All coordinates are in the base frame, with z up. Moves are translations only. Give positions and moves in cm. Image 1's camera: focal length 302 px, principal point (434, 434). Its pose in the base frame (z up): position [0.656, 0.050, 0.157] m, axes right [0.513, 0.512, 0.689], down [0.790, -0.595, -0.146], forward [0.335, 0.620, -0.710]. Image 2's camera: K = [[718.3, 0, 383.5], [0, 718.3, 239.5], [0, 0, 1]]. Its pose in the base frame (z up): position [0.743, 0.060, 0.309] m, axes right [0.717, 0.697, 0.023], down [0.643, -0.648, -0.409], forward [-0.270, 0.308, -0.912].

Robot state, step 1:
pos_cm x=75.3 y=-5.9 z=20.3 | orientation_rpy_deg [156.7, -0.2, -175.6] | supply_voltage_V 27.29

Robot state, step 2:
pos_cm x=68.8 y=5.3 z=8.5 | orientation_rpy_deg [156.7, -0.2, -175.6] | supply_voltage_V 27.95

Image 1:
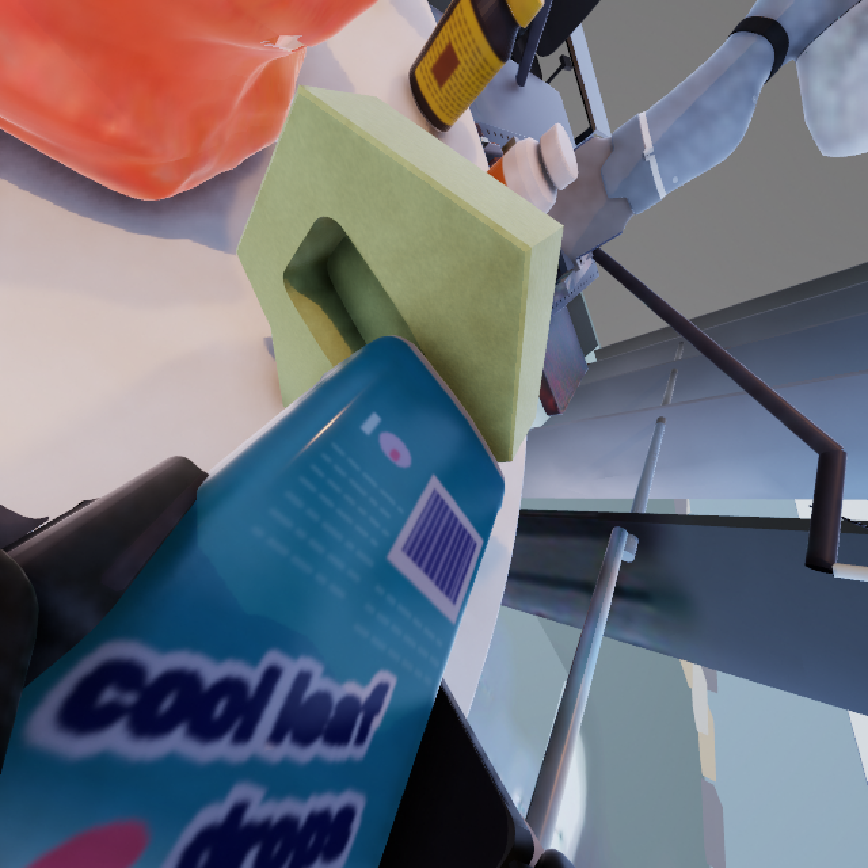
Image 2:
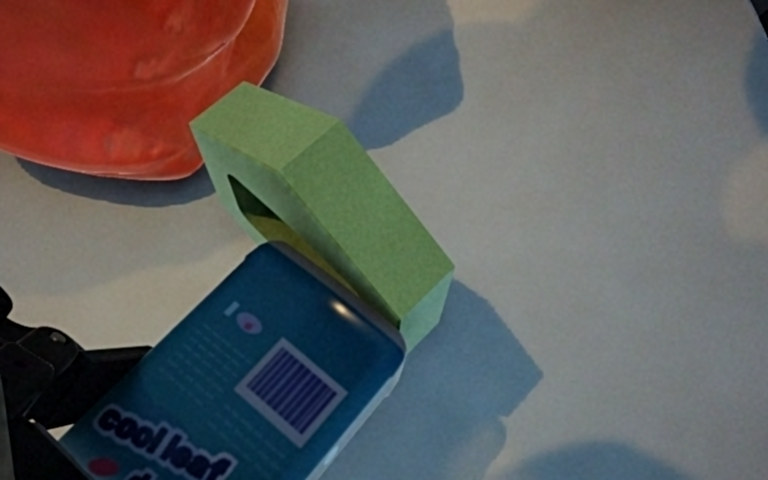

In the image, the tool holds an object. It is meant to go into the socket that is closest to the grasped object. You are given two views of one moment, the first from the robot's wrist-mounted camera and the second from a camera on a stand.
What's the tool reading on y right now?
5.3 cm
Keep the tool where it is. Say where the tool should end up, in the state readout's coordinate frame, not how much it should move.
x=68.8 y=5.3 z=8.5
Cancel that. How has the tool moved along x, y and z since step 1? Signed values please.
x=-6.5 y=11.2 z=-11.8
